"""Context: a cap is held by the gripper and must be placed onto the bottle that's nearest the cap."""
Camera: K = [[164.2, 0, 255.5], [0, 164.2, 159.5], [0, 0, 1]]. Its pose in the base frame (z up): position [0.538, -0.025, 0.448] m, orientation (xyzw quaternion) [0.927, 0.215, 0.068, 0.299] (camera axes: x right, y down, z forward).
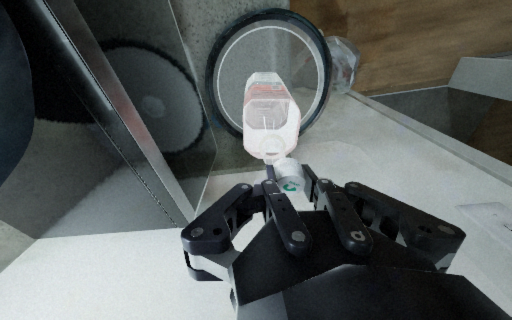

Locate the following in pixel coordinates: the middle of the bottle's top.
x=274, y=157
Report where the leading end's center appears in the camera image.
x=285, y=168
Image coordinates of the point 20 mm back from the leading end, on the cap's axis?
x=288, y=183
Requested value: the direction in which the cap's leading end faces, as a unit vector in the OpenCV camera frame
[0.00, -0.67, 0.74]
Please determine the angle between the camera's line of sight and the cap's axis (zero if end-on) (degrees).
46°
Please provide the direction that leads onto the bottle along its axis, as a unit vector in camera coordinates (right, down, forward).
[0.00, -0.58, 0.81]
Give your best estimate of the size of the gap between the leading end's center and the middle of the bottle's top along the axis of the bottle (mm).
13.1 mm
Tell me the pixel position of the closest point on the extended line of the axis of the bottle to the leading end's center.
x=275, y=164
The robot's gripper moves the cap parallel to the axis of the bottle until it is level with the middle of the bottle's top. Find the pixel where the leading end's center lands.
x=284, y=161
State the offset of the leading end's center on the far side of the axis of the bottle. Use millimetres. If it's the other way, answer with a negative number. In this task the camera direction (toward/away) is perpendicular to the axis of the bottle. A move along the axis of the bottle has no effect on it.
7.9
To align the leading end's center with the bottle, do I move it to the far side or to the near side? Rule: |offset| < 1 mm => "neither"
Near side
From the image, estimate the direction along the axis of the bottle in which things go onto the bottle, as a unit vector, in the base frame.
[0.00, 0.00, -1.00]
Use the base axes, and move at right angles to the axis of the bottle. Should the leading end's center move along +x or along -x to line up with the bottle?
-x
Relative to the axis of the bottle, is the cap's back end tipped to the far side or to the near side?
Far side
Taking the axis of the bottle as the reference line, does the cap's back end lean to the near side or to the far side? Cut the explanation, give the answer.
Far side
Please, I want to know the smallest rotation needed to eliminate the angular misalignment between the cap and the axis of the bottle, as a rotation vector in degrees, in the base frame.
[-5, -3, 0]
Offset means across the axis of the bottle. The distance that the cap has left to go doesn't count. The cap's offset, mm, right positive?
9.8 mm
